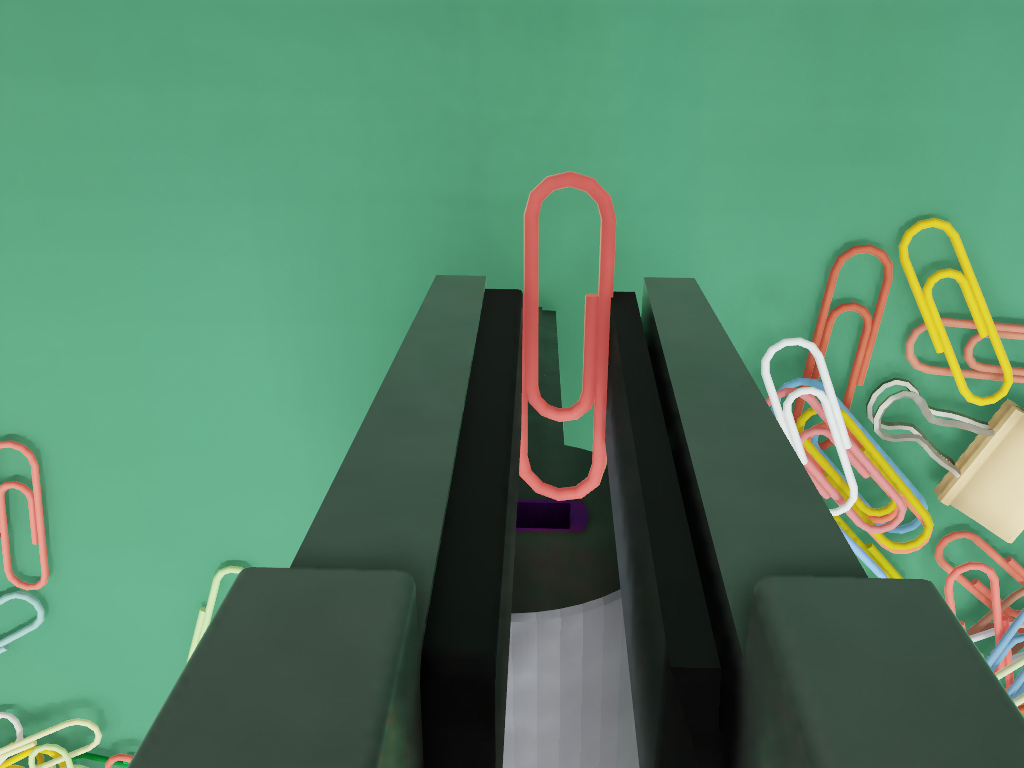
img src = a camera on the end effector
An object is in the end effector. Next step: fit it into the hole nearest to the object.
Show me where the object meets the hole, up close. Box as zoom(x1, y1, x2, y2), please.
zoom(220, 90, 790, 660)
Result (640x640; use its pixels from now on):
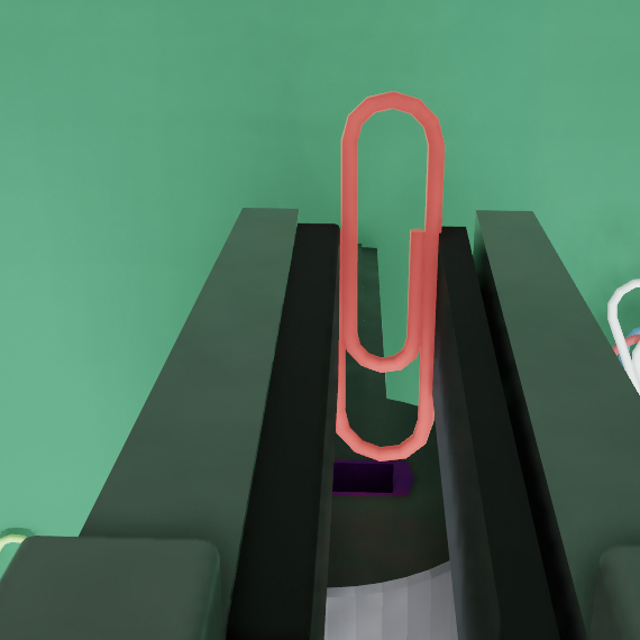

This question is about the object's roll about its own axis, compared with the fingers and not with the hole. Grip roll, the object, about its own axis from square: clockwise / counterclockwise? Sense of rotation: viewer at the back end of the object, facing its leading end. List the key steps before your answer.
Across its leading end, its midline runs from (343, 457) to (418, 466)
Square in the fingers, that would run from (341, 460) to (419, 462)
So it's rolled about 13° clockwise
Answer: clockwise

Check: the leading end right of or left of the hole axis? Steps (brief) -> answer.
Leading end at (380, 461), hole at (326, 476)
Gap along the axis ≈ 3.4 mm
Pushed straight in, it lands at (380, 499)
Its miss has a component of 53.2 px right
Scale that way ≈ 12.76 px/mm
Offset = 53.2 / 12.76 = 4.2 mm
Answer: right

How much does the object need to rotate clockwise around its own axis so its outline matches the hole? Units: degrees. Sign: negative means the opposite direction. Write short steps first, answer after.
Across its leading end, its midline runs from (343, 457) to (418, 466)
Matched to the hole, that would run from (341, 460) to (419, 462)
So it's rolled about 12° clockwise
Answer: -12

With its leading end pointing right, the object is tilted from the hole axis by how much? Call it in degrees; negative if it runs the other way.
-1

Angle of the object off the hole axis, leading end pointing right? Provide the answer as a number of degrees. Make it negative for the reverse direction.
-1

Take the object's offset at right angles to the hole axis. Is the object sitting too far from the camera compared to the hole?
No

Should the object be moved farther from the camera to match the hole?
Yes

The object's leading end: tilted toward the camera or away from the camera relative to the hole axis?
toward
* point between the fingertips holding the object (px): (384, 300)
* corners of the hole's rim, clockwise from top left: (259, 461), (398, 464), (397, 493), (253, 489)
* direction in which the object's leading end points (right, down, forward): [0.00, 0.95, 0.32]
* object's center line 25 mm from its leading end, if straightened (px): (383, 137)
